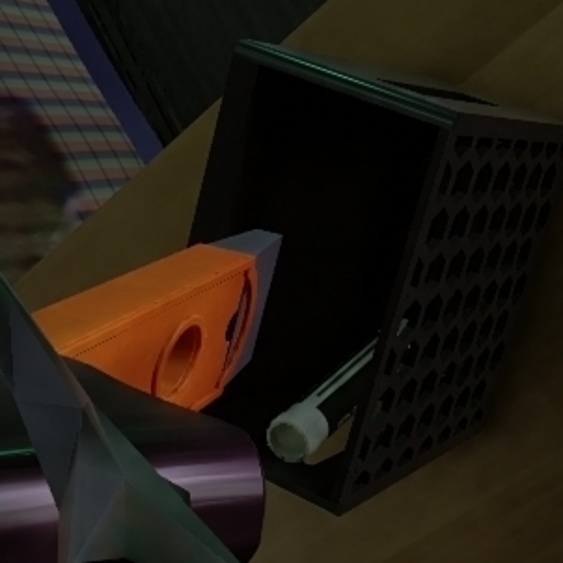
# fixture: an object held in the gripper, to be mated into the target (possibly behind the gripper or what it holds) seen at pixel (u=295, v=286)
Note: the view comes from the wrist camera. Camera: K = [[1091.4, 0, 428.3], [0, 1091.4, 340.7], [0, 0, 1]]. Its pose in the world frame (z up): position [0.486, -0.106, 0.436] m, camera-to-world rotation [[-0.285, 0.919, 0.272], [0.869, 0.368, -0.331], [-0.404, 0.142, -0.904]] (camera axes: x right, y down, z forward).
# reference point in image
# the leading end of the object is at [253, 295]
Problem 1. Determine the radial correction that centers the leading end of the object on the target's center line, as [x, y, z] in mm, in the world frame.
[-1.7, 2.2, 0.0]
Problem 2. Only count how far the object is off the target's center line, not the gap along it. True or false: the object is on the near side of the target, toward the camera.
False
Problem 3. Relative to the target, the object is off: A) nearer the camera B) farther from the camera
B
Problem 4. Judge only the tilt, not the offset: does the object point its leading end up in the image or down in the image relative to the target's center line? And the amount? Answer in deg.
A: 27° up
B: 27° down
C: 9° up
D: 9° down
C
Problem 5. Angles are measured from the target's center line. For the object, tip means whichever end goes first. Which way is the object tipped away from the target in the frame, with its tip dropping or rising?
rising
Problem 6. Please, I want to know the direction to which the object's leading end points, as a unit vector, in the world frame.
[-0.06, -0.20, -0.98]
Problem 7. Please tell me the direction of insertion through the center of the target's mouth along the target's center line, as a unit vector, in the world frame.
[0.00, 0.00, -1.00]
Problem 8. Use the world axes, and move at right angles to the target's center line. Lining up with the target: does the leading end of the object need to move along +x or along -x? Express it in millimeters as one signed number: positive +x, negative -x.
-2
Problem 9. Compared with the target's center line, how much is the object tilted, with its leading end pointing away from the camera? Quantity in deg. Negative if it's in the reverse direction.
8
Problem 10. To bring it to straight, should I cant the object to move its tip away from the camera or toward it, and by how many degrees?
Tip toward the camera, 8°
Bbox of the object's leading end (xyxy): [224, 225, 283, 362]
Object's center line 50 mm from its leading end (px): [179, 339]
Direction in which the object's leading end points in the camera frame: [0.24, -0.27, 0.93]
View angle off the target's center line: 31°
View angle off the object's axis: 27°
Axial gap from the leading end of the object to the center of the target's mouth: 20 mm
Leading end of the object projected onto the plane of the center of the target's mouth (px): [288, 288]
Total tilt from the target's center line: 12°
